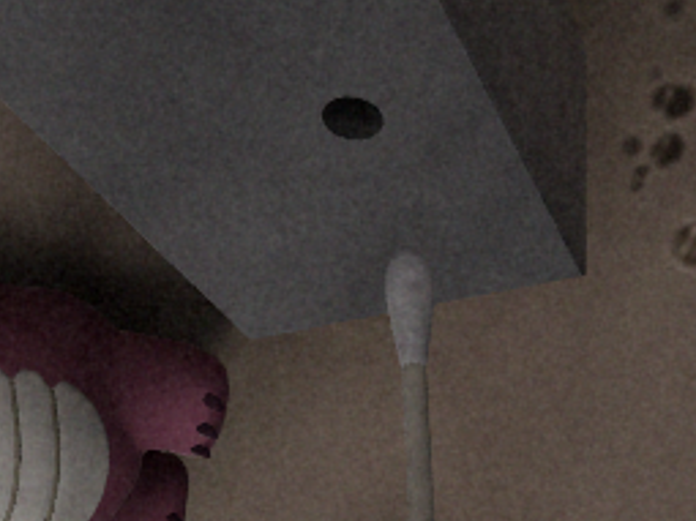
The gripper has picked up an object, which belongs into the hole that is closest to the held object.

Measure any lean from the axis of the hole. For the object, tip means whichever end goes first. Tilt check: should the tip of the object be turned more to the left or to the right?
right
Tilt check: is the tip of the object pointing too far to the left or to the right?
left
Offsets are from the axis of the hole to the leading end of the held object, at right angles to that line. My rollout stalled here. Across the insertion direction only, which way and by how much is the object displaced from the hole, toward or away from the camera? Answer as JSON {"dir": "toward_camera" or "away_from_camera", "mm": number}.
{"dir": "away_from_camera", "mm": 6.6}
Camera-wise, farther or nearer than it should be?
Farther
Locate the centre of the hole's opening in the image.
(352, 118)
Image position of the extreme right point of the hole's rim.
(383, 122)
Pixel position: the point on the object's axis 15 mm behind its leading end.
(414, 377)
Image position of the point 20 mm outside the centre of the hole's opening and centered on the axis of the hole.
(336, 286)
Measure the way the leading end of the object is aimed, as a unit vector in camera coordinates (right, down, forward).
[-0.06, -0.93, 0.35]
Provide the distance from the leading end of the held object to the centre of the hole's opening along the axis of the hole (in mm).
10.2
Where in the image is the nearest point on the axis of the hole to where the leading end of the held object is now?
(344, 201)
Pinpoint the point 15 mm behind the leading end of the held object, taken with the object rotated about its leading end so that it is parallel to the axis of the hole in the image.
(398, 375)
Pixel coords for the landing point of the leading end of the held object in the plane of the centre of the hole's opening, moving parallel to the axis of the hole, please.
(413, 169)
